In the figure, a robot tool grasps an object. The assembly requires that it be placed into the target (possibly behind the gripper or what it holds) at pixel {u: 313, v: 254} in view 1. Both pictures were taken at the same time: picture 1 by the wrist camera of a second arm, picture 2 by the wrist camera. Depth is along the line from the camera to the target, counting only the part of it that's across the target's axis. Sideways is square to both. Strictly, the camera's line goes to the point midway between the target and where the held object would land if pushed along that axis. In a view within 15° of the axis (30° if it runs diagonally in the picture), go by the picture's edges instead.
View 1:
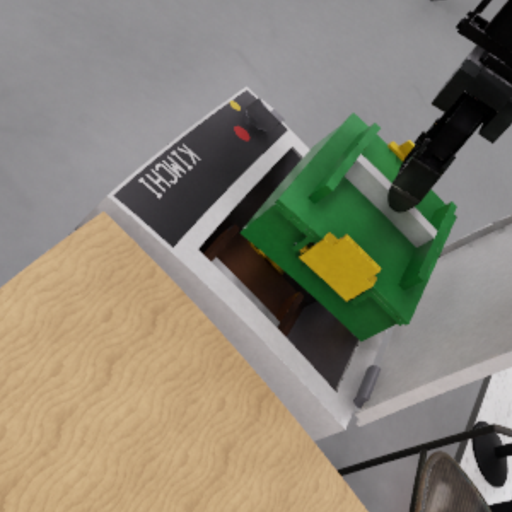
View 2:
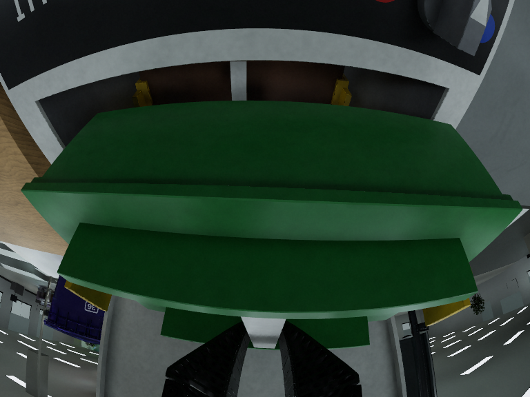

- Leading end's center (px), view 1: (336, 235)
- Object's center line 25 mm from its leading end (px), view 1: (354, 223)
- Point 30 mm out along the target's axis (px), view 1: (337, 241)
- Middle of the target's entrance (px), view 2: (237, 181)
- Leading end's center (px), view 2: (270, 206)
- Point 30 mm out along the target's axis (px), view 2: (236, 218)
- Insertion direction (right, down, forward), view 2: [-0.04, -0.81, 0.58]
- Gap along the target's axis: 21.4 mm
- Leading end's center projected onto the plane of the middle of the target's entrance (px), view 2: (269, 180)
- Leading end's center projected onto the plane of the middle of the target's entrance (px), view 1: (320, 244)
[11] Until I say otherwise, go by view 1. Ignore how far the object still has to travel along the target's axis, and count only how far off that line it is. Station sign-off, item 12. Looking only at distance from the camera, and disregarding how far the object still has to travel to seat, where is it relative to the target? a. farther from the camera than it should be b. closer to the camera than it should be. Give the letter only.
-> a
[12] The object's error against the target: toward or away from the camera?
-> Away
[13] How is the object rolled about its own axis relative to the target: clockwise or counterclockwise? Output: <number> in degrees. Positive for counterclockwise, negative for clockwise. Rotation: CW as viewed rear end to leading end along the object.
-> 1.5
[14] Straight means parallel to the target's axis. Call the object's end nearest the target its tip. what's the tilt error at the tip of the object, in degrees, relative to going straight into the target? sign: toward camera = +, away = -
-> -6.6°
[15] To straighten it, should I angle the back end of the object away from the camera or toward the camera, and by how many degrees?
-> Away from the camera, 6.6 degrees
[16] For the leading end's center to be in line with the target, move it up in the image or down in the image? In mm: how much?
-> 5.7 mm down
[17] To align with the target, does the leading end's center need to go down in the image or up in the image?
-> Down
